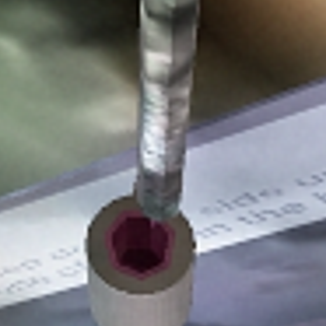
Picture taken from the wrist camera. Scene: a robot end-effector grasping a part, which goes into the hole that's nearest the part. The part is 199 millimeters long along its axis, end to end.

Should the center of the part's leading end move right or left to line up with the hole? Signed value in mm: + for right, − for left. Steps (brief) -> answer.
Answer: Leading end at (159, 202), hole at (140, 243)
Gap along the axis ≈ 11.0 mm
Pushed straight in, it lands at (158, 233)
Its miss has a component of 18.0 px right
Scale that way ≈ 6.69 px/mm
Offset = 18.0 / 6.69 = 2.7 mm
Final answer: -2.7
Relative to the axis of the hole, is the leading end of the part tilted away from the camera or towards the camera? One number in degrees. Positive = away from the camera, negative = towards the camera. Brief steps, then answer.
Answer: Leading end at (159, 202)
30 mm back along its center line: (165, 97)
If it were straight, that would be at (162, 99)
The difference has a component of 2.7 px away from the camera
At about 6.96 px/mm, that's 2.7 / 6.96 = 0.4 mm
Its back end leans asin(0.4 / 30) = 1° that way, so its leading end points towards the camera
Final answer: -1
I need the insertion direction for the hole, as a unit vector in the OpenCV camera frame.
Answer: [0.05, 0.55, 0.83]
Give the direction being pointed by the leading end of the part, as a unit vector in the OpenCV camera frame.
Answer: [0.04, 0.56, 0.83]
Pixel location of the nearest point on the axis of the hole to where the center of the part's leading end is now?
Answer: (140, 212)
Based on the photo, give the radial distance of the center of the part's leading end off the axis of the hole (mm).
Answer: 3.2 mm
